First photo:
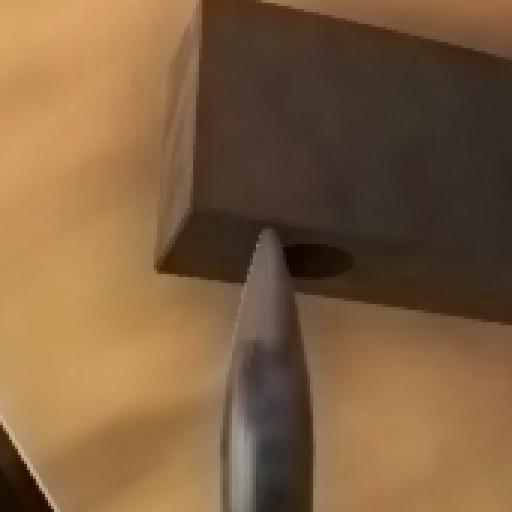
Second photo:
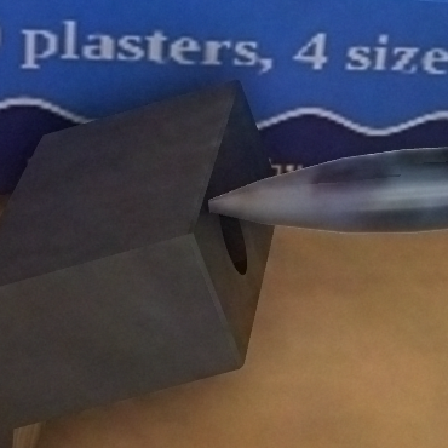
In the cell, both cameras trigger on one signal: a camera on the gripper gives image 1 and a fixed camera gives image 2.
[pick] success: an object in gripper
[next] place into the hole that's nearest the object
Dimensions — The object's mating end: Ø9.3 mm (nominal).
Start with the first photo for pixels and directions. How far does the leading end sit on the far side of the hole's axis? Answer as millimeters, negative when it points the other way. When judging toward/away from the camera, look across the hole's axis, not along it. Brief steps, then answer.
The first photo: leading end at (269, 229), hole at (311, 261)
The second photo: leading end at (209, 205), hole at (233, 235)
Let g be the gap along the axis, d the offset away from the first photo's camera, and s the offset to the right in the first photo
s ≈ -4.7 mm
In the first photo it looks -3.4 mm out along the axis: 0.91 g + 0.41 d + 0.01 s = -3.4
In the second photo it looks -4.1 mm across the axis (down is positive): 0.76 d - 0.65 s = -4.1
Solving: g = 0.6 mm, d = -9.4 mm
Answer: -9.4
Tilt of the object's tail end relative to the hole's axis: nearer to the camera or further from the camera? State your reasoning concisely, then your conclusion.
If it were straight, the object would be seen about 64° from end-on
It's seen about 80° from end-on
Its tail end leans 80 - 64 = 16° further from the camera, so its leading end points nearer to the camera
Answer: Further
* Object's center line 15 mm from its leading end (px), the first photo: (268, 370)
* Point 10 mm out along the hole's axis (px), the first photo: (310, 344)
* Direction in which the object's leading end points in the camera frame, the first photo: [0.01, -1.00, 0.04]
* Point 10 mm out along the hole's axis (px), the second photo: (311, 214)
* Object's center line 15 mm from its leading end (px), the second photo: (337, 196)
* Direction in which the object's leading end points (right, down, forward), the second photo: [-1.00, 0.07, -0.01]
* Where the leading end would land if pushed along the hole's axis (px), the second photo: (204, 207)
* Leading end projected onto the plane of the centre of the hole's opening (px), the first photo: (269, 224)
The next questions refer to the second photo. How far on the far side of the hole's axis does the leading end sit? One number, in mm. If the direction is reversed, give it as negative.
-9.7
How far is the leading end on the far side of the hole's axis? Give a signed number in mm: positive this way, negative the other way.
-9.7
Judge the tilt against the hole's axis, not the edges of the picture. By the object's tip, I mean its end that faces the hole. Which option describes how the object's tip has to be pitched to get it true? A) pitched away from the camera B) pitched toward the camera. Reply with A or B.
A
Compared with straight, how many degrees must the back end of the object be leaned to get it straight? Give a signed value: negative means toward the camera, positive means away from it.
-11°
